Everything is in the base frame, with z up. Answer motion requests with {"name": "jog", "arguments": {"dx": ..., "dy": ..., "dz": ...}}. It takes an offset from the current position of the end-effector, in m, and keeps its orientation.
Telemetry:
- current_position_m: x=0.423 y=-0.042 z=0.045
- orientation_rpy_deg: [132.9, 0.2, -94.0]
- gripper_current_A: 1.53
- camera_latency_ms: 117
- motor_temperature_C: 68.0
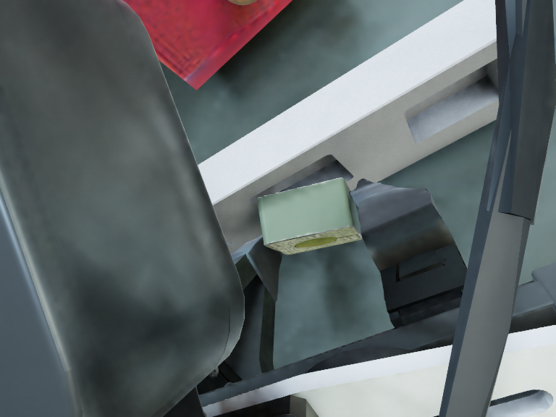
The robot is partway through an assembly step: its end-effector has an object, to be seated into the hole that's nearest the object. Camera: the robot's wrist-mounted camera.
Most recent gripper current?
1.53 A
